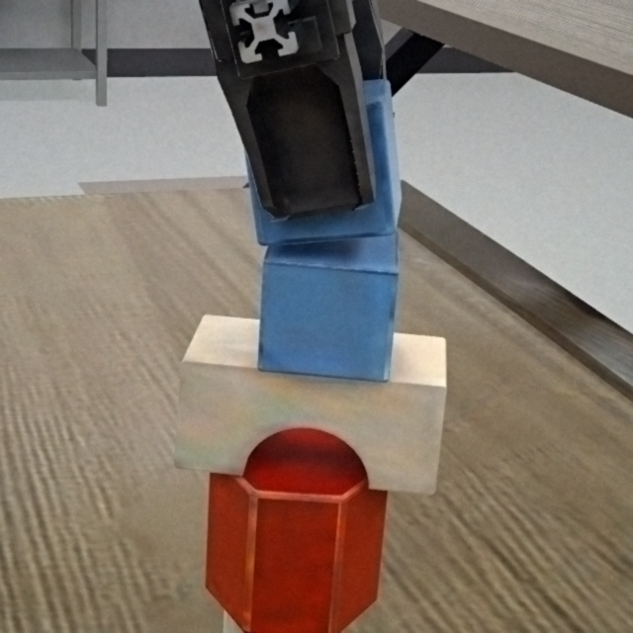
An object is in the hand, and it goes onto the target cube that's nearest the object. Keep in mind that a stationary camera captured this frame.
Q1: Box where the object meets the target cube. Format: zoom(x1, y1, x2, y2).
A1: zoom(210, 80, 460, 330)
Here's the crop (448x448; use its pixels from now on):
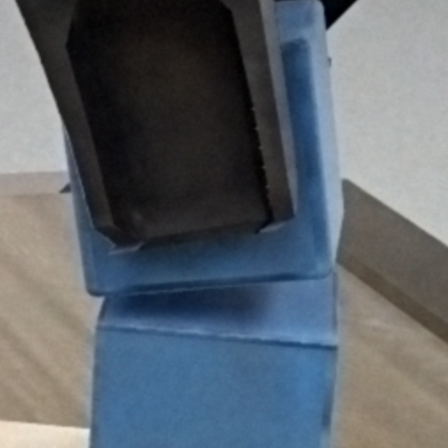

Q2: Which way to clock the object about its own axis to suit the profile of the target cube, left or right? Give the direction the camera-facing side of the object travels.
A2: Right

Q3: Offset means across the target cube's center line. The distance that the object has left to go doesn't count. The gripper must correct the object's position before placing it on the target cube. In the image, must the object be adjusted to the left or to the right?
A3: To the right

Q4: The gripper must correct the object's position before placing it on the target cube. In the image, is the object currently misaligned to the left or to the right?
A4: To the left

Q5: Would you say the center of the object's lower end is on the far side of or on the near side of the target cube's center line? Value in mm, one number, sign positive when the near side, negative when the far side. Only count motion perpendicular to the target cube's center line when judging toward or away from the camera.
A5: -1

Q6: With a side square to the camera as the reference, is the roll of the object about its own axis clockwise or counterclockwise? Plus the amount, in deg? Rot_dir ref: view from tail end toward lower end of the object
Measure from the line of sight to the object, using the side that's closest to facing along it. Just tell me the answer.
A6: Clockwise, 8°

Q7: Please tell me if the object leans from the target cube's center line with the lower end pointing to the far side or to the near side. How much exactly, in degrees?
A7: Near side, 1°

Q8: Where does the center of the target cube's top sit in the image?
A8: [223, 294]

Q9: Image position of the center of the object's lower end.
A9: [219, 256]

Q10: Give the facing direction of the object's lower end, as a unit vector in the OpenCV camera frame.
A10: [0.12, 0.93, 0.34]

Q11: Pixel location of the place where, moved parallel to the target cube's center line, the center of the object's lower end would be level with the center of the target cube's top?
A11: [216, 292]

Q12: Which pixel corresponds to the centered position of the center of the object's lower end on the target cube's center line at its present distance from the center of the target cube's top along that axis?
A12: [225, 258]
